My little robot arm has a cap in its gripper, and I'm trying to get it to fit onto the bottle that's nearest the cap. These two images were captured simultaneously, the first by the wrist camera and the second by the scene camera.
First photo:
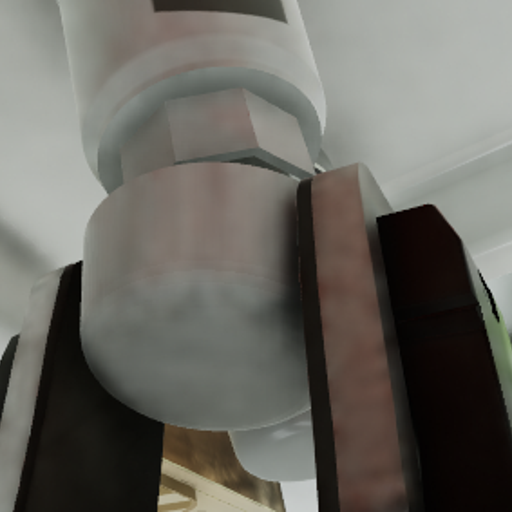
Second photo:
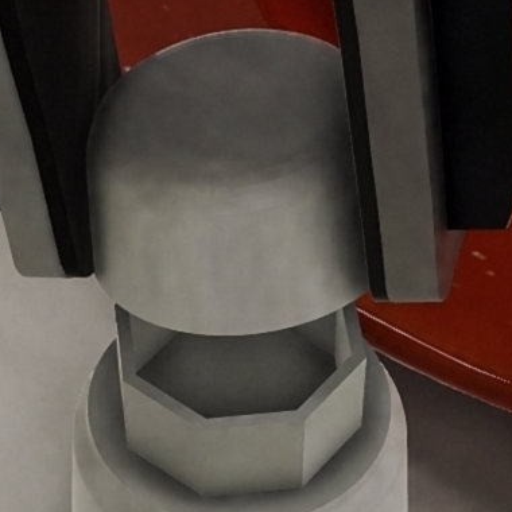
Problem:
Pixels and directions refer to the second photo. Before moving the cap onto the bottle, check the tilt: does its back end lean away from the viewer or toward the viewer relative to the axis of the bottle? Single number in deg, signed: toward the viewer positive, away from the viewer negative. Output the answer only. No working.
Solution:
-9
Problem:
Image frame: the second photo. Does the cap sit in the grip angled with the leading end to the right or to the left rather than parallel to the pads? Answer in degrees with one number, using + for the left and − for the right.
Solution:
0
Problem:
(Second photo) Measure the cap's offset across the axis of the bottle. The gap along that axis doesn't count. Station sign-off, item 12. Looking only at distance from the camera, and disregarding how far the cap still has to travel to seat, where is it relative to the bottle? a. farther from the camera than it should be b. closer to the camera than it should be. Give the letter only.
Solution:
a
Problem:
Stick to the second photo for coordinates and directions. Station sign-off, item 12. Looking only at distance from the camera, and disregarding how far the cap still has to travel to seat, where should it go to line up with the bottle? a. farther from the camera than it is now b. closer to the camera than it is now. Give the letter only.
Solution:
b
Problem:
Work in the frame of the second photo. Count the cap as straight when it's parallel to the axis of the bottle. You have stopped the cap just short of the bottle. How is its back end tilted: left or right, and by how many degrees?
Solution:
Left, 7°
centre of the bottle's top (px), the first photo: (224, 219)
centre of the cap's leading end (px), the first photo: (217, 259)
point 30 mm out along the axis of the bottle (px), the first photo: (272, 431)
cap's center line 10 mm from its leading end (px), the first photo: (213, 329)
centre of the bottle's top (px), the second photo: (238, 330)
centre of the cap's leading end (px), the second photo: (248, 229)
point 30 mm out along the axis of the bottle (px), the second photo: (237, 120)
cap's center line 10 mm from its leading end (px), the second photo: (236, 148)
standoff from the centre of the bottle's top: 9.8 mm
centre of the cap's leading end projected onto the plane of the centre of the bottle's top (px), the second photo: (248, 293)
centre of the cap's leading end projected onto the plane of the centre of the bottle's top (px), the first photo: (204, 199)
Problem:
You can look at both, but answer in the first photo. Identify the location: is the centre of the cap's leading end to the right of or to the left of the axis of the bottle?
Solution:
left
